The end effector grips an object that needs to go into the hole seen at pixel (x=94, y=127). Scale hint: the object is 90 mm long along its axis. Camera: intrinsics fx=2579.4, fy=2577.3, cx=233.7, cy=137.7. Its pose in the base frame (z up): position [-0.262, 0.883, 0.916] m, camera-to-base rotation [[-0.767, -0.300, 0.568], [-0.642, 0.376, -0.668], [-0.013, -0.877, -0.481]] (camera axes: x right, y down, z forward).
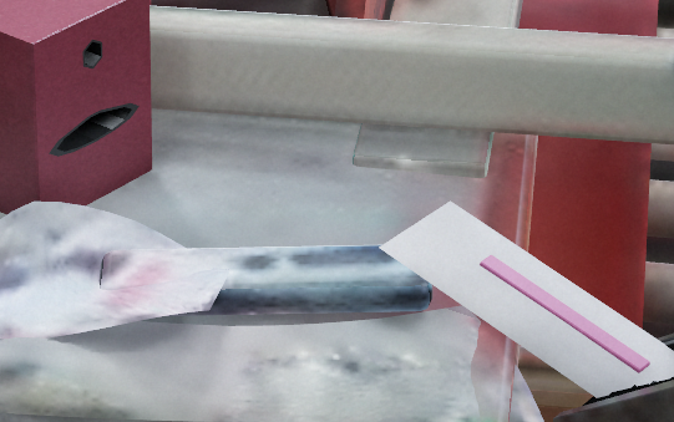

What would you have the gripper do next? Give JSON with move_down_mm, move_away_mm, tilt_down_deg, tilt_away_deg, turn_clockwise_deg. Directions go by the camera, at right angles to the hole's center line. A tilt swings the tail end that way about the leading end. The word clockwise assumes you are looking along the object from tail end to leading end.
{"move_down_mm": 7.7, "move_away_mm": 12.5, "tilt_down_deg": -12, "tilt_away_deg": -9, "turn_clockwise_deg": 0}
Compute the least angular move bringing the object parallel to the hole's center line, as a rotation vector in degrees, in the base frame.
[0, 15, 0]
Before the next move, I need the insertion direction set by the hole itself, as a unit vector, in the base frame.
[1.00, 0.00, 0.00]
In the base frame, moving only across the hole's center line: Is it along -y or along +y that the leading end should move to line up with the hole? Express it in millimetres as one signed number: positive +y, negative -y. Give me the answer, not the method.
-5.4
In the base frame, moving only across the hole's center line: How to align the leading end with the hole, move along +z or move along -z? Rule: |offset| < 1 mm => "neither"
-z
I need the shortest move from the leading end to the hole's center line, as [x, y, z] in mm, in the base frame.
[0.0, -5.4, -13.6]
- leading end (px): (415, 223)
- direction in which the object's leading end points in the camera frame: [-0.74, -0.51, 0.43]
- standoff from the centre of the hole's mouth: 113.5 mm
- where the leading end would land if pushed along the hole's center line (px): (79, 91)
